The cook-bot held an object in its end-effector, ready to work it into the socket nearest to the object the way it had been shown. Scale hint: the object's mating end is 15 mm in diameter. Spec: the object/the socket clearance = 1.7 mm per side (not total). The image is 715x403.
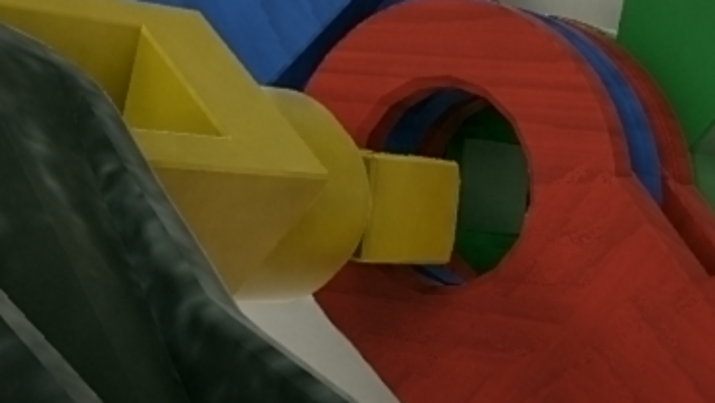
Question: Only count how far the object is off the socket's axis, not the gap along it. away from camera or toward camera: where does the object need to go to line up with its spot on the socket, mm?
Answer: toward camera, 1.8 mm

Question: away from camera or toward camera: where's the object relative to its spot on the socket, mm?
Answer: away from camera, 1.8 mm

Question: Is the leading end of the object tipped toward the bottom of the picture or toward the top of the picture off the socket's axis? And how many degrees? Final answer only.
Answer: Up, 1°

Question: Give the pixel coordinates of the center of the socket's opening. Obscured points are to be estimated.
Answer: [436, 184]

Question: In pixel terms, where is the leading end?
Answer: [400, 202]

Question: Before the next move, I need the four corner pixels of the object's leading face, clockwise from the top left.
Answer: [344, 152], [468, 171], [460, 255], [336, 232]

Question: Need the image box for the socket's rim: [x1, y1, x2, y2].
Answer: [350, 81, 528, 288]

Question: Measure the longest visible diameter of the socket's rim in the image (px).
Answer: 208 px

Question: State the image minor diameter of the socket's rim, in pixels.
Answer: 177 px

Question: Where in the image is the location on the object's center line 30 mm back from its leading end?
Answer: [195, 189]

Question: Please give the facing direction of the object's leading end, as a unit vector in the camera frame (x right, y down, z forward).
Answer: [0.70, 0.16, 0.70]

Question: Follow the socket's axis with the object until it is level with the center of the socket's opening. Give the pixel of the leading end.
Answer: [418, 204]

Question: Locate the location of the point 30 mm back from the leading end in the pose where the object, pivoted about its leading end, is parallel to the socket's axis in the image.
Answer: [196, 185]

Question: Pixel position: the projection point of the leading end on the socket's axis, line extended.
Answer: [418, 182]
